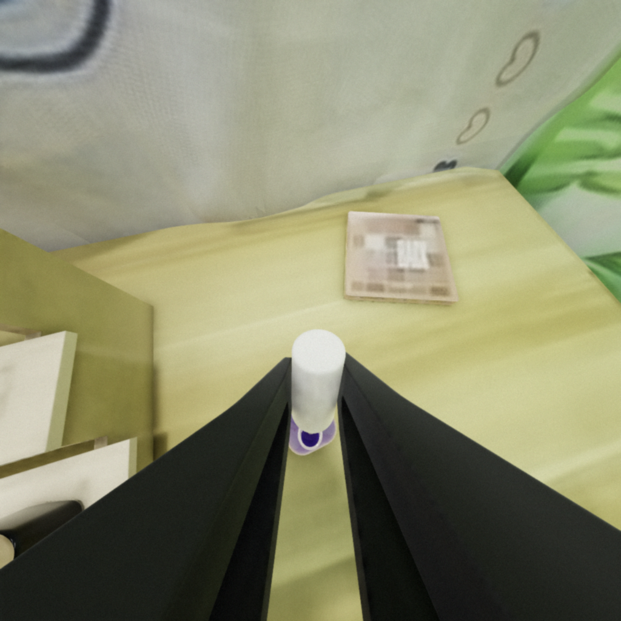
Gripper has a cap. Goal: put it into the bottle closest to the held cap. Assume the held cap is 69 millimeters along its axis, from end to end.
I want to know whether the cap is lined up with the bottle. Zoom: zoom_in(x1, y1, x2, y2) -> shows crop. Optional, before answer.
zoom_in(260, 390, 360, 490)
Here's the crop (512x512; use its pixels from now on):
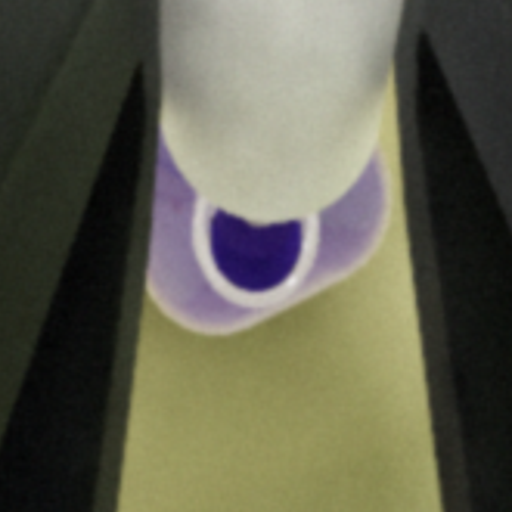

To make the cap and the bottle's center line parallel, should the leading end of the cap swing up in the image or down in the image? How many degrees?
25.8 degrees up

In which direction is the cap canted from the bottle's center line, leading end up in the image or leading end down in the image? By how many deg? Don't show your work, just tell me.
25.8 degrees down

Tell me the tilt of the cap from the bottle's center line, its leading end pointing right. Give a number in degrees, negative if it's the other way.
-1.6

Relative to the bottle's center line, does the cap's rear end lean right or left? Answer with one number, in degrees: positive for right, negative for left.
+1.6

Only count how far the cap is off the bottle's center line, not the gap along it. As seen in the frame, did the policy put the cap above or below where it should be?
Above

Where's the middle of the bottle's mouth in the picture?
(255, 237)

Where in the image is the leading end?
(259, 208)

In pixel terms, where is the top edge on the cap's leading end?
(258, 185)

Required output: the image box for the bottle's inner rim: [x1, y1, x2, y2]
[210, 185, 300, 290]

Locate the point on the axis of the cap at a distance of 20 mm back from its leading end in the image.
(266, 133)

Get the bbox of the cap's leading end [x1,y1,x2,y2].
[238, 185, 279, 231]

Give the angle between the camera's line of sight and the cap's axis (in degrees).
15.5

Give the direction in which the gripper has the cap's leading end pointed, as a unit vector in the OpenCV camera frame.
[-0.03, 0.73, 0.68]

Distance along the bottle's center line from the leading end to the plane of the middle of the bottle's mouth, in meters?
Can't tell exactly when looking along the axis: roughly 0.0010 to 0.0140 m. A look from the side would settle it.

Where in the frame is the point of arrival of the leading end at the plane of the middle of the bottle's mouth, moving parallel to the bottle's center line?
(259, 200)

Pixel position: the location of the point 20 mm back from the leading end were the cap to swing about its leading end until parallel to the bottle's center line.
(259, 262)
